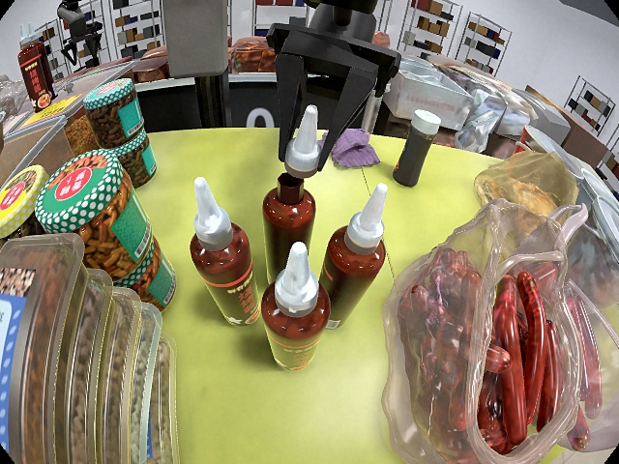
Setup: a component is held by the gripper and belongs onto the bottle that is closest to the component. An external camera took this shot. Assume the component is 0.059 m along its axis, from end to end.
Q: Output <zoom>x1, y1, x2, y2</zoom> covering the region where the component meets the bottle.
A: <zoom>220, 60, 360, 200</zoom>
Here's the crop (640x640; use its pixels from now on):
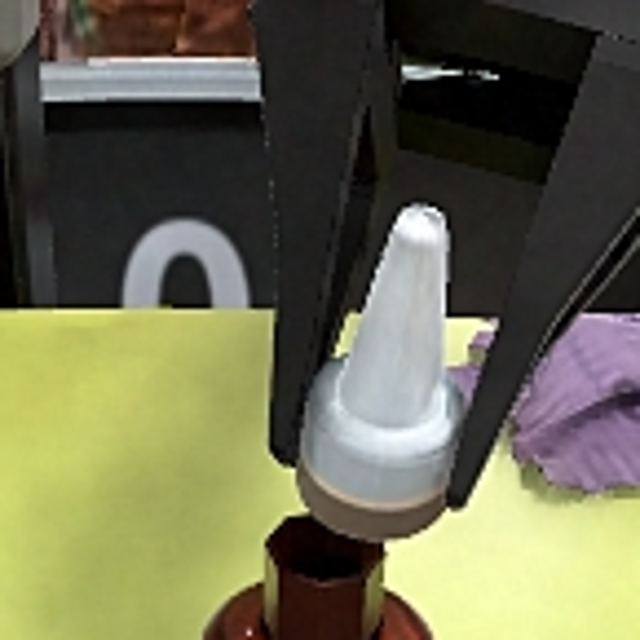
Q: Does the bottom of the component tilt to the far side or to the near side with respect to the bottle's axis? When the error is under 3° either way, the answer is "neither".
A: far side
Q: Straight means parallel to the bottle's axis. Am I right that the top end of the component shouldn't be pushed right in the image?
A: Yes
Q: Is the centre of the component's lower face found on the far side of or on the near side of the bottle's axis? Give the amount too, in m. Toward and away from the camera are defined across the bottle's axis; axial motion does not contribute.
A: far side, 0.003 m
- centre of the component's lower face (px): (373, 483)
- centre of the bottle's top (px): (325, 547)
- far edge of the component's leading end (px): (377, 429)
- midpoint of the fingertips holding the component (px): (366, 484)
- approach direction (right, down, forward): [-0.10, 0.62, 0.78]
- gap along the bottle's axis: 0.013 m
